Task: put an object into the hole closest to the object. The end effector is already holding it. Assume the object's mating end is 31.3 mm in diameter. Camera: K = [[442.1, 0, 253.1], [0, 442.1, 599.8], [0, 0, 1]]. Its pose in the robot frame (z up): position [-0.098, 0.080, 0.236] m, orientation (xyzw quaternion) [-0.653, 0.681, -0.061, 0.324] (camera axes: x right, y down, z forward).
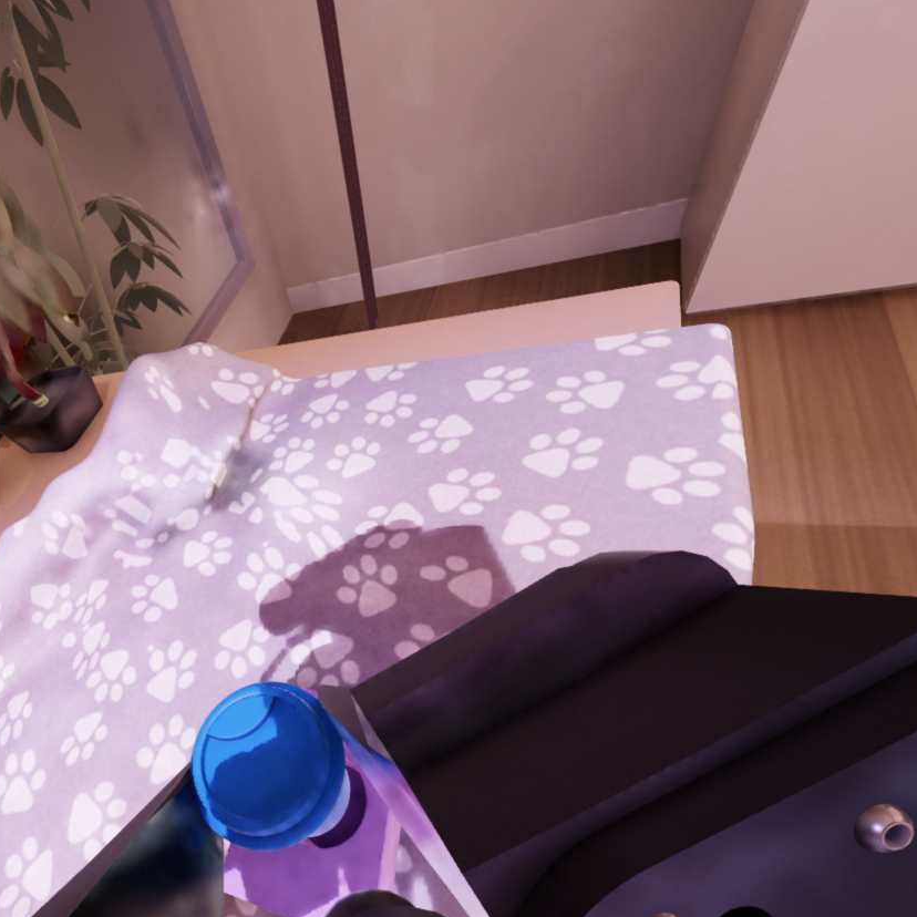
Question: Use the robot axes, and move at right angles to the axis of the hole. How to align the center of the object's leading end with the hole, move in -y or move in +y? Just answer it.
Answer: +y
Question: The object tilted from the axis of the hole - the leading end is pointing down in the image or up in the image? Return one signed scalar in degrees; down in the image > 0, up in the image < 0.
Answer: 0
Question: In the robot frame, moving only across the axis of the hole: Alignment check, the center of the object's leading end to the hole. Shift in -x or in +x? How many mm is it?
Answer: 1.5 mm +x
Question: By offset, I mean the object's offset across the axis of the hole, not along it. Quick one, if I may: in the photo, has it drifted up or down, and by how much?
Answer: Down, 1.7 mm
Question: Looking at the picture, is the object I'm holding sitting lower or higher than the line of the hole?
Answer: lower
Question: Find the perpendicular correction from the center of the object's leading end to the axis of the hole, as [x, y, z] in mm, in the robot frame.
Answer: [1.5, 2.3, 0.0]
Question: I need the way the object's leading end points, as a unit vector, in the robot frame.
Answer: [-0.01, 0.00, -1.00]
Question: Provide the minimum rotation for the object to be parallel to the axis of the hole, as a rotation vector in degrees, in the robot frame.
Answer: [0, 0, 0]
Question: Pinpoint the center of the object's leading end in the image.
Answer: (306, 787)
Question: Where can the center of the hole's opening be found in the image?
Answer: (319, 795)
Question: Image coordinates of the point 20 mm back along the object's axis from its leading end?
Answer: (287, 774)
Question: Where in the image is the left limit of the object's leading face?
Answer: (265, 790)
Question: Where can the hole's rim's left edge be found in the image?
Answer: (275, 798)
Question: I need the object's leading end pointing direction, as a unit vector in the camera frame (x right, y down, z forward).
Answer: [0.36, 0.51, 0.78]
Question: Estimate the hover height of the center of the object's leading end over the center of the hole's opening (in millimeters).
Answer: 25.0
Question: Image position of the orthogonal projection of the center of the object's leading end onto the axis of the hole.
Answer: (299, 782)
